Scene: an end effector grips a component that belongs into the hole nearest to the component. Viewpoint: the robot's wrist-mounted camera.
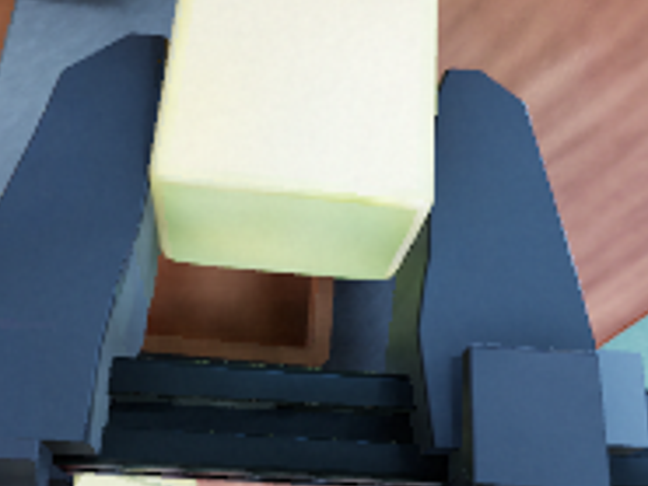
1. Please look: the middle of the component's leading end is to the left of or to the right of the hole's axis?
Right

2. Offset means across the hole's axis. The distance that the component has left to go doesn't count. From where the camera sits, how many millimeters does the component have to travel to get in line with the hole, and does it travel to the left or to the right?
10.4 mm, to the left

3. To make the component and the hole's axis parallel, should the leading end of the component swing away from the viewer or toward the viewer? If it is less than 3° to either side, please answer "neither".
neither

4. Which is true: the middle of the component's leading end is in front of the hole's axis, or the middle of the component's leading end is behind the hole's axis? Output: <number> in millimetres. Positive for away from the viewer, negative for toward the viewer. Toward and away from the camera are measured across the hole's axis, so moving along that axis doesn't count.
2.7
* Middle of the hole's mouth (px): (209, 228)
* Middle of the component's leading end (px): (287, 168)
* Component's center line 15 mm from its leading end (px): (294, 120)
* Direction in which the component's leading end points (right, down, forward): [-0.09, 0.47, 0.88]
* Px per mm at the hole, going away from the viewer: 6.5
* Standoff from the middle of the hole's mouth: 17.6 mm
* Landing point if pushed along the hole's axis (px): (280, 214)
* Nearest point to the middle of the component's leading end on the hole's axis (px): (208, 183)
